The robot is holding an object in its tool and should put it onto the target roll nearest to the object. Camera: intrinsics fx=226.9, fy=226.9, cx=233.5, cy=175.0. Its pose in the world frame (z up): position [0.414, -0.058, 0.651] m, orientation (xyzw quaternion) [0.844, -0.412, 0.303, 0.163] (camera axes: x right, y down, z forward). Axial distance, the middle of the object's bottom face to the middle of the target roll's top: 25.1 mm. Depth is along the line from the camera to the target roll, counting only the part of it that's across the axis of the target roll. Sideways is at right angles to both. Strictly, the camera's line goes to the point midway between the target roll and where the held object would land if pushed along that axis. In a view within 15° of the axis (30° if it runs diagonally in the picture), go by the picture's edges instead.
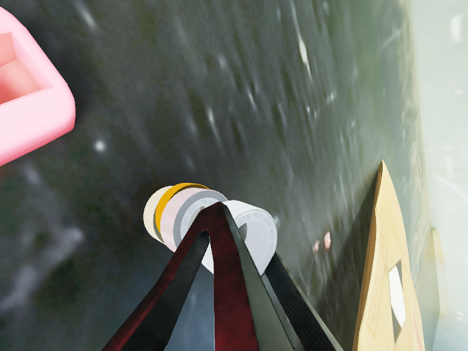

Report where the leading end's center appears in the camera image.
(228, 235)
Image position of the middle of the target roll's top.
(206, 225)
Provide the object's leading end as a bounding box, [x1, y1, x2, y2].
[195, 200, 254, 270]
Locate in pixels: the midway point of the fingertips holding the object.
(239, 228)
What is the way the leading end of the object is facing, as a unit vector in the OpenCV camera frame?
[-0.60, -0.12, 0.79]
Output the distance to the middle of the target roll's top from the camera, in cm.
14.2 cm
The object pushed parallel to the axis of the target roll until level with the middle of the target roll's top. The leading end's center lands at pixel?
(201, 225)
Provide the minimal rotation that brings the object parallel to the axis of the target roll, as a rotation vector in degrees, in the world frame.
[-1, 6, 0]
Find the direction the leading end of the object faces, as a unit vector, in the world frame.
[0.11, 0.01, -0.99]
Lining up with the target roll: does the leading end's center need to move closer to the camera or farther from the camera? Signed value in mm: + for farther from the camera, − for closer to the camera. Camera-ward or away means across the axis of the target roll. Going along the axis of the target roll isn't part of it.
3
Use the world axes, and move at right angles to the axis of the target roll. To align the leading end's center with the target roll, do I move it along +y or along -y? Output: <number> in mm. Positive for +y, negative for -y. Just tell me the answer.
-3
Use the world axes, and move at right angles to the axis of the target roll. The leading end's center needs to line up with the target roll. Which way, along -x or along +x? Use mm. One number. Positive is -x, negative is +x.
-2
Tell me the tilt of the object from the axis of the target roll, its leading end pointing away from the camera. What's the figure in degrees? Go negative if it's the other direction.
1
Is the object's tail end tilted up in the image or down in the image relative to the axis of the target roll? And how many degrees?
6 degrees down
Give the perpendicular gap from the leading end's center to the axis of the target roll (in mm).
3
